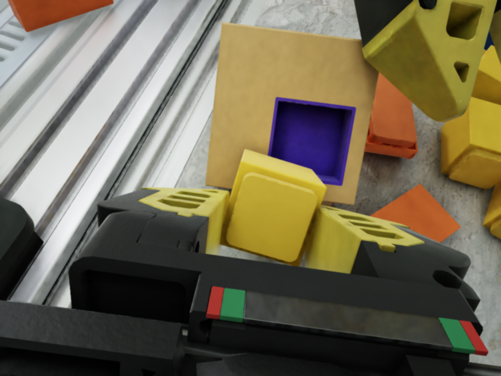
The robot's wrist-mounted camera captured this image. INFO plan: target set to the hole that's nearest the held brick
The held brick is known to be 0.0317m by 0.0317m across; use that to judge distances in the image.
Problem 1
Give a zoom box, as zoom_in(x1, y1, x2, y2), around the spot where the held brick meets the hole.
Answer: zoom_in(80, 40, 380, 340)
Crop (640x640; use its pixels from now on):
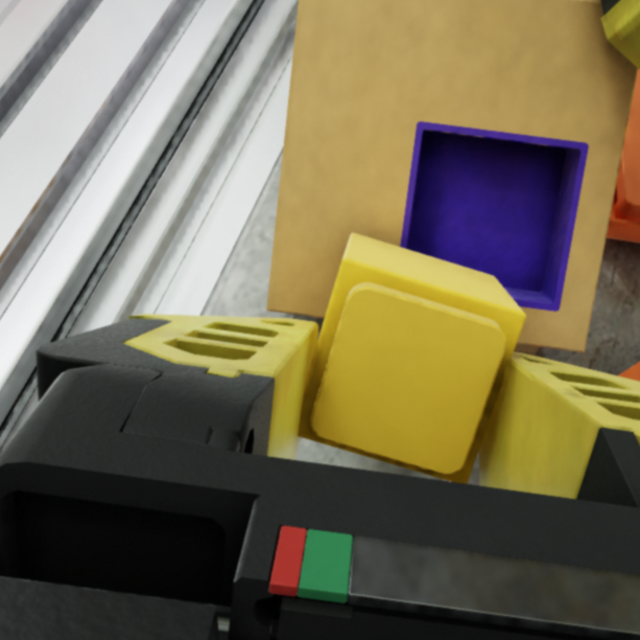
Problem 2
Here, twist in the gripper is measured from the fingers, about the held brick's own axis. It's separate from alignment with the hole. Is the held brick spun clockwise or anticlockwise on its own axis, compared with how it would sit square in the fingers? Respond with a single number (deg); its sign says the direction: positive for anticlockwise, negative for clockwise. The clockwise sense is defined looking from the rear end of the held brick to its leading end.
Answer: -9
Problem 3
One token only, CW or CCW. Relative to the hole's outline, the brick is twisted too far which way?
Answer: CW
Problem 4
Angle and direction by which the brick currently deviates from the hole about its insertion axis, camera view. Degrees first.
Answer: 10° clockwise
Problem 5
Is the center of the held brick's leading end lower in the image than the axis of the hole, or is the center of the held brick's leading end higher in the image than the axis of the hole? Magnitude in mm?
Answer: lower, 22.4 mm
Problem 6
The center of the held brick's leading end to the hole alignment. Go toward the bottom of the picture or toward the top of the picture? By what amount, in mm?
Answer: up, 22.4 mm
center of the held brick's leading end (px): (401, 325)
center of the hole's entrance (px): (489, 218)
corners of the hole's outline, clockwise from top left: (422, 128), (581, 149), (553, 304), (401, 284)
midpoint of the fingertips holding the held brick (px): (396, 364)
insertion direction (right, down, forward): [0.04, -0.21, 0.98]
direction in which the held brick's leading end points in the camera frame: [0.02, -0.21, 0.98]
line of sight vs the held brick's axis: 13 deg
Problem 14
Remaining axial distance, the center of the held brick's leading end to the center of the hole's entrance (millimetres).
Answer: Unclear when looking along the axis: roughly 0 to 18 mm. A side view would help.
